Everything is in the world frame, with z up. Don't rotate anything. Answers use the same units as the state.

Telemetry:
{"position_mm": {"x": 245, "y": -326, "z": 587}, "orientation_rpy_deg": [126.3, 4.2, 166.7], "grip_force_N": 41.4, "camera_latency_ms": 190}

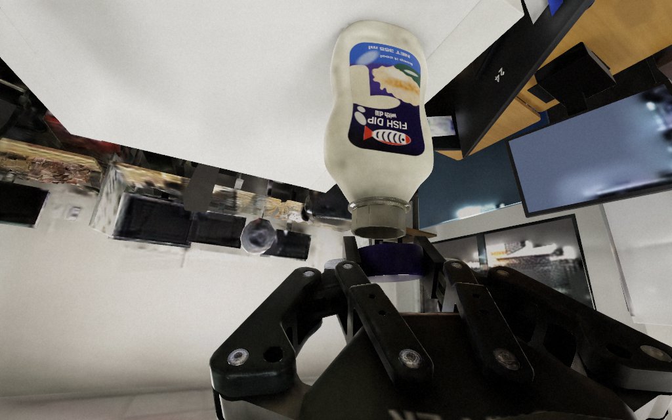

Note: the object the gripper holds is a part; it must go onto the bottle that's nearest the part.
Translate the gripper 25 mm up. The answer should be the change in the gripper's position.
{"x": 0, "y": 0, "z": 25}
